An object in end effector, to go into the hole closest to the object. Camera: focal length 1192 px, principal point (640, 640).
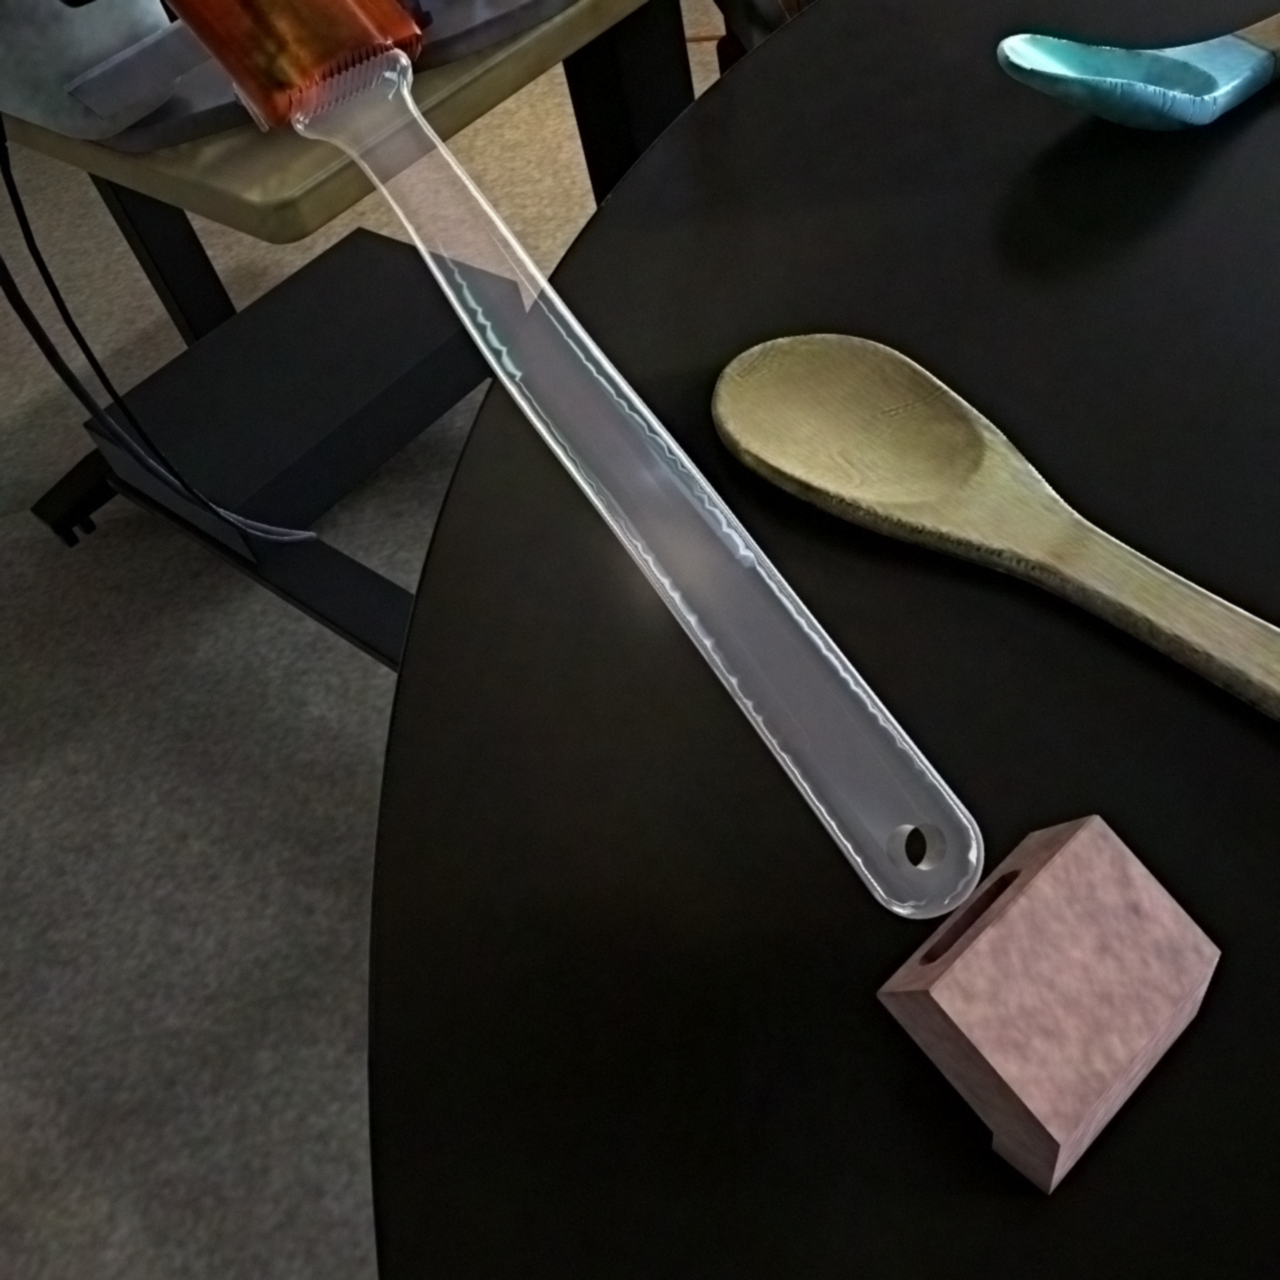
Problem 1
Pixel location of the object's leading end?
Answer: (959, 902)
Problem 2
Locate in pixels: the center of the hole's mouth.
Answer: (969, 916)
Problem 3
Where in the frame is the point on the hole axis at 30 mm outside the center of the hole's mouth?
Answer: (850, 780)
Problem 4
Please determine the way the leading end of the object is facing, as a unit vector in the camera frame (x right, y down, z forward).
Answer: [0.61, 0.79, 0.04]
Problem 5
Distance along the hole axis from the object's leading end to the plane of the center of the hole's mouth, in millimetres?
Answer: 3 mm
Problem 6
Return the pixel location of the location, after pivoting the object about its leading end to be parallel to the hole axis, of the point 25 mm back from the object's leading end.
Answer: (860, 789)
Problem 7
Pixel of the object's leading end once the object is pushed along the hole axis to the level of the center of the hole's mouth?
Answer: (970, 916)
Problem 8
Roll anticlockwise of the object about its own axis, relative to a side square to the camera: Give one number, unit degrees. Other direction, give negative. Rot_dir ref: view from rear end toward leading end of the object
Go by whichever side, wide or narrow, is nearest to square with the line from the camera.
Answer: +21.5
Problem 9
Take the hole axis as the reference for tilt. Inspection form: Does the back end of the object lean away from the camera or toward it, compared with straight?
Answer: The back end leans 7.8° toward the camera.
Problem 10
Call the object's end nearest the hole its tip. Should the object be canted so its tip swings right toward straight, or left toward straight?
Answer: Right
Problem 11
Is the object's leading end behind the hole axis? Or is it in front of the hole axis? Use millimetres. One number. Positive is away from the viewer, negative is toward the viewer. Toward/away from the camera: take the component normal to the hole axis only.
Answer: 0
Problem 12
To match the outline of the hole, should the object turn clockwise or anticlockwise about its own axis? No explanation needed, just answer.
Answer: anticlockwise
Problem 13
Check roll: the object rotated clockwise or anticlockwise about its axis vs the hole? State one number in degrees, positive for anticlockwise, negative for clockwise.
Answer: -3.2
